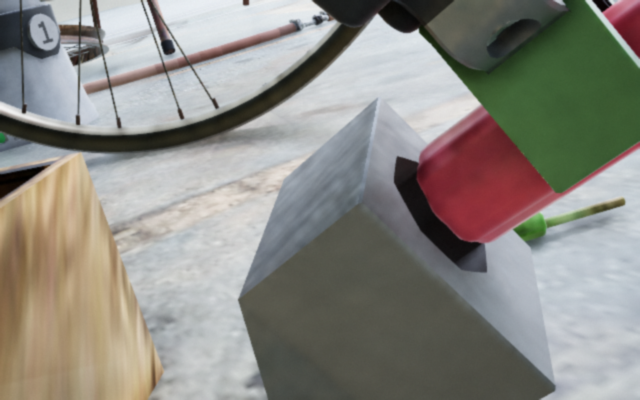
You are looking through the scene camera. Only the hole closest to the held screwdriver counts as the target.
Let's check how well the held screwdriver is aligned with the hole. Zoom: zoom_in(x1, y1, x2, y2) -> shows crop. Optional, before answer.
zoom_in(320, 110, 580, 370)
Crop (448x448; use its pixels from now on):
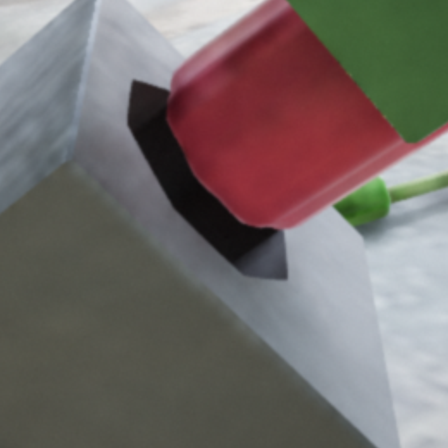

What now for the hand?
Tilt the held screwdriver's tail end 3° further from the camera, pivoting on its leading end. Then guide it straight in.

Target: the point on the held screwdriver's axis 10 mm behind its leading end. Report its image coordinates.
(285, 112)

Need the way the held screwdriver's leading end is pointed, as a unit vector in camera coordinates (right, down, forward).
[-0.69, 0.54, 0.49]

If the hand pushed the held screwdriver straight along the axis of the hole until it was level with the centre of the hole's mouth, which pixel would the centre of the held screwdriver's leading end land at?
(207, 167)
